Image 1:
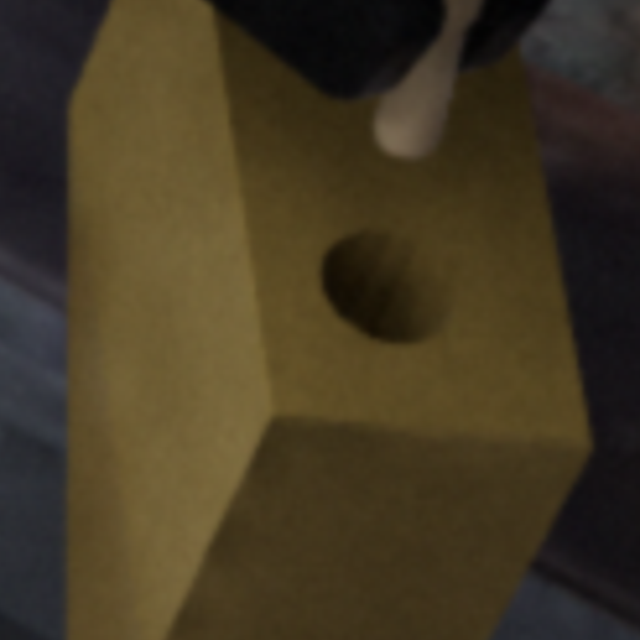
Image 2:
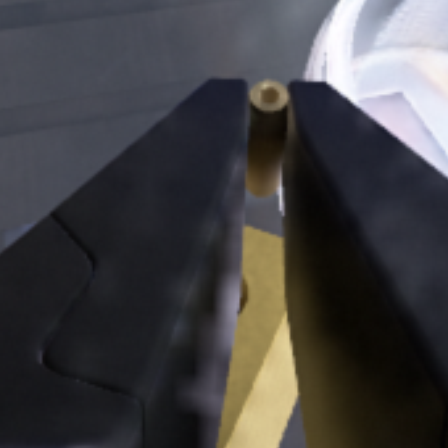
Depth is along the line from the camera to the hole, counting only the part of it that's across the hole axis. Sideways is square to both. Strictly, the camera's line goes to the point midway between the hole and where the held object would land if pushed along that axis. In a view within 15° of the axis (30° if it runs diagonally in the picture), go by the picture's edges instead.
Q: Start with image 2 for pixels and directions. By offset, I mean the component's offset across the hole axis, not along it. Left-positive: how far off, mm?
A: -5 mm
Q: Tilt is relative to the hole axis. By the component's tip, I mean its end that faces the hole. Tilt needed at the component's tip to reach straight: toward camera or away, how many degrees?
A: Toward, 14°
